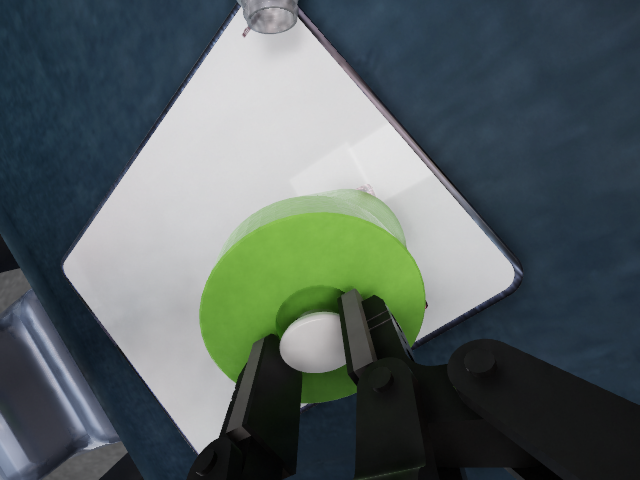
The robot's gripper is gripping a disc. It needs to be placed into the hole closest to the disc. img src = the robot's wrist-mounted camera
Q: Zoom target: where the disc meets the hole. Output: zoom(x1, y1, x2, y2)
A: zoom(250, 240, 400, 390)
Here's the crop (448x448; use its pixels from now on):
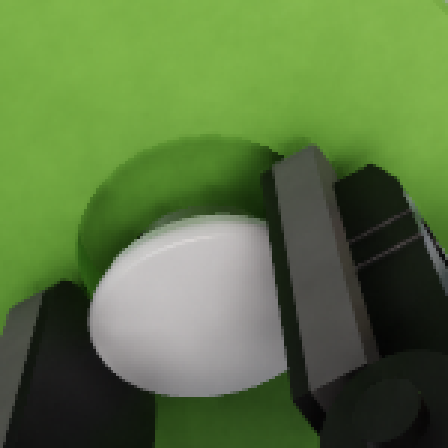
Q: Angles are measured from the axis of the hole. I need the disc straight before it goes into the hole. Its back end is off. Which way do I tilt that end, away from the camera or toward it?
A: Toward the camera.
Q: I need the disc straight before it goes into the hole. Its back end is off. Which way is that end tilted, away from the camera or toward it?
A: Away from the camera.
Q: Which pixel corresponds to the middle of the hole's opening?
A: (201, 244)
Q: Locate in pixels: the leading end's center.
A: (203, 262)
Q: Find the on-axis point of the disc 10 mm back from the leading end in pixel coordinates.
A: (213, 328)
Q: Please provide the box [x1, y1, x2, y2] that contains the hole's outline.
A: [76, 135, 323, 342]
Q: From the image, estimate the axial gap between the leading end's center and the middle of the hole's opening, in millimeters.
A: 4
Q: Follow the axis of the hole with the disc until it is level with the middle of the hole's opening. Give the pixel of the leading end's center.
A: (199, 243)
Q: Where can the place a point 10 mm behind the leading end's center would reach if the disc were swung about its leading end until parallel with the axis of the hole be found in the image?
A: (213, 317)
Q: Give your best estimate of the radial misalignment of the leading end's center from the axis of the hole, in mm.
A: 0
